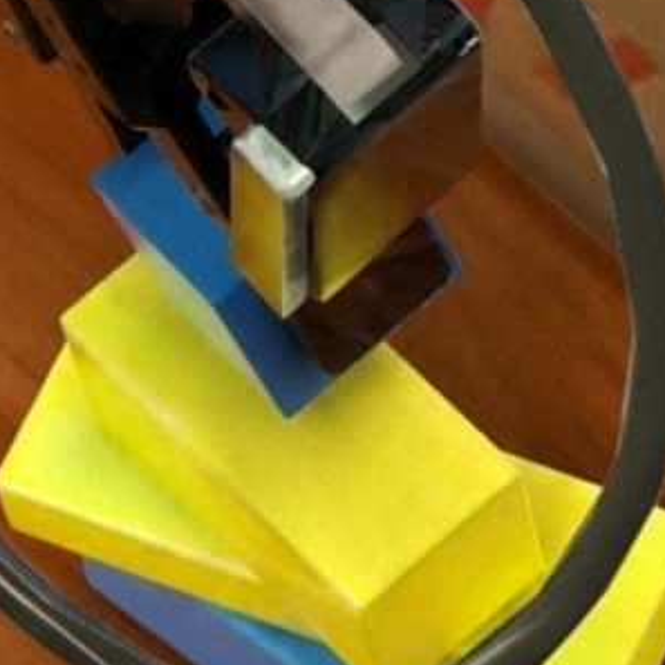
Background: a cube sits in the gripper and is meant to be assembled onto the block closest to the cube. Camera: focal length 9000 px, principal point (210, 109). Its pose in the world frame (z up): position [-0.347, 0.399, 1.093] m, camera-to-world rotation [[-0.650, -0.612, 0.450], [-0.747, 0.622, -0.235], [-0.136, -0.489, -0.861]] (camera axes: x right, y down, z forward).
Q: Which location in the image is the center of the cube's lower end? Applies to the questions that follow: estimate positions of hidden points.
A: (315, 284)
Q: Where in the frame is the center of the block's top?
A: (287, 392)
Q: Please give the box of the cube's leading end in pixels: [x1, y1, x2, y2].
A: [164, 147, 468, 424]
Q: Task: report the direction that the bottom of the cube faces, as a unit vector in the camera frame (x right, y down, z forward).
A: [0.33, 0.54, 0.78]
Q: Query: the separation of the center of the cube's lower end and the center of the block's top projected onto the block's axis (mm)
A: 12
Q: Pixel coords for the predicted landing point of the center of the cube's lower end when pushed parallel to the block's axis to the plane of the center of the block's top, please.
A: (326, 326)
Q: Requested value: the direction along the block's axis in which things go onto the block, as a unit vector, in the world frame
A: [0.00, 0.00, -1.00]
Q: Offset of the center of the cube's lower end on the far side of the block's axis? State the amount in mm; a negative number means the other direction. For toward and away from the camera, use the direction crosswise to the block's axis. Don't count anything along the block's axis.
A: 8
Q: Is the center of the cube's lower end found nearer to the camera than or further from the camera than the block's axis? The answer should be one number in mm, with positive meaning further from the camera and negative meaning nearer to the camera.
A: 8
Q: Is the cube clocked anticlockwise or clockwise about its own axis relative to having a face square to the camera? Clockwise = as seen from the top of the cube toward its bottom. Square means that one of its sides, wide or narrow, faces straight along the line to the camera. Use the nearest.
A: anticlockwise
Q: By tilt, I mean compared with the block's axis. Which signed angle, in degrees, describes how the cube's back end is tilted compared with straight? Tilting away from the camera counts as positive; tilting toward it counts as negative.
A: +7°
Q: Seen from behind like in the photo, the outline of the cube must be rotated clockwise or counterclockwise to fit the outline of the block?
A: counterclockwise
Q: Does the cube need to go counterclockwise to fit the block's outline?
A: Yes
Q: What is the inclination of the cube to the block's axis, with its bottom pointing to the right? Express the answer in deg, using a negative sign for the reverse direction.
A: 10
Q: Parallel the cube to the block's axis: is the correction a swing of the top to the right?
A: yes
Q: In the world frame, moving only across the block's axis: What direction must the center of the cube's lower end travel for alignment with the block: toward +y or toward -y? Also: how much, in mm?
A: 10 mm +y
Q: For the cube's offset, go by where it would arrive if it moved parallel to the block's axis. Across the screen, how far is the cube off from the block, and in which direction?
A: 7 mm to the right
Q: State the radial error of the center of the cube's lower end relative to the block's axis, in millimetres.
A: 11
